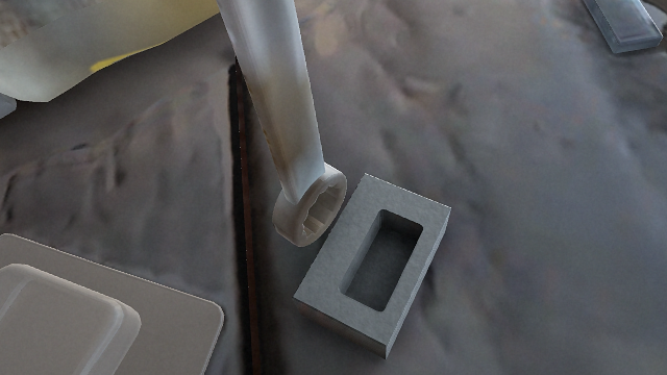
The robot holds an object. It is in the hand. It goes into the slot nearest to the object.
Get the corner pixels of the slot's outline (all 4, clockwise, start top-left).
(381, 207), (425, 226), (382, 313), (335, 290)
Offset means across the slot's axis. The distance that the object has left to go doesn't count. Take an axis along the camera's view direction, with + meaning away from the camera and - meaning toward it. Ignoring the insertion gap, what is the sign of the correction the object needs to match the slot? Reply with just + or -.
-
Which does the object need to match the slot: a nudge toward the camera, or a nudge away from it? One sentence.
It needs a nudge toward the camera.
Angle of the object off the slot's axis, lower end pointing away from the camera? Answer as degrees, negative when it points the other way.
0
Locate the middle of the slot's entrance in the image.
(381, 257)
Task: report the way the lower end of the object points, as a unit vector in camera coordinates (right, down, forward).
[0.10, 0.51, 0.85]
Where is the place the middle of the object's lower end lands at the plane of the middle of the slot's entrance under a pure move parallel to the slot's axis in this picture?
(316, 226)
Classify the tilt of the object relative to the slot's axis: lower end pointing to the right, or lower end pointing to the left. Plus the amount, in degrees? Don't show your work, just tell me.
0°
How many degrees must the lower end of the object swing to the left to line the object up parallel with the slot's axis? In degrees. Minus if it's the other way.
0
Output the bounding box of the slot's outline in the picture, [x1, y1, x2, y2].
[335, 207, 425, 313]
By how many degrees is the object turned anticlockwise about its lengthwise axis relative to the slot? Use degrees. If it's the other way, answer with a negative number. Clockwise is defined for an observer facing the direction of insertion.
-9
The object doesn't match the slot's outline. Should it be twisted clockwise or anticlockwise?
anticlockwise
